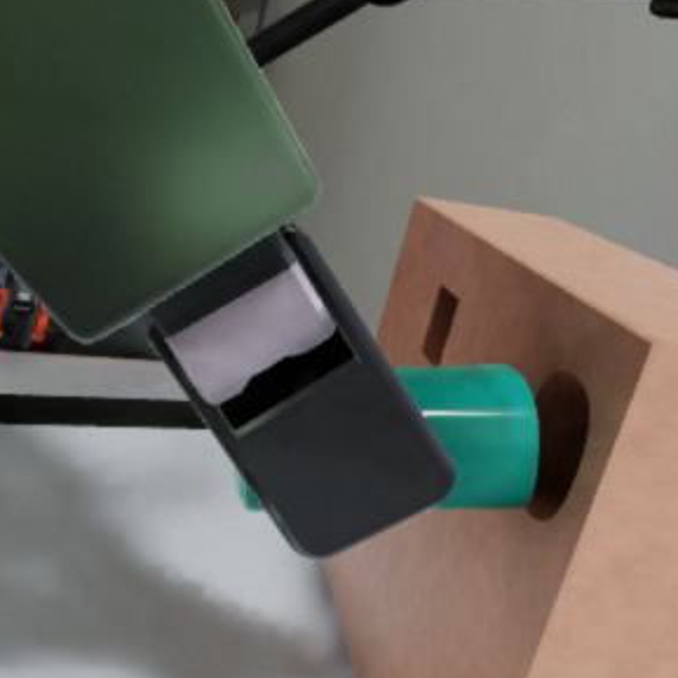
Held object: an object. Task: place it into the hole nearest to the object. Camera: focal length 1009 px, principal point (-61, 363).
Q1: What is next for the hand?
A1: Swing the object's back end 13 degrees toward the top of the picture, pivoting on its leading end. Move the object 2 mm to the near side. Then push it straight in.

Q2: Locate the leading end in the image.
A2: (512, 435)

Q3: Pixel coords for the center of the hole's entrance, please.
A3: (550, 444)

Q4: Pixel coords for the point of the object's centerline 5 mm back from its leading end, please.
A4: (471, 436)

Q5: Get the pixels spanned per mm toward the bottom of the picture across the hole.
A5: 7.8

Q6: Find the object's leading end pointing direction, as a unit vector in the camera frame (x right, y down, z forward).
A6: [0.98, -0.04, -0.19]

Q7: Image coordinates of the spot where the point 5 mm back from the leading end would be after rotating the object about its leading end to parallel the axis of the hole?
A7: (472, 427)

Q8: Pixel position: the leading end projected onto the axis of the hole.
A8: (517, 438)

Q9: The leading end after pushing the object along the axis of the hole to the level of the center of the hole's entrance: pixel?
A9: (544, 441)
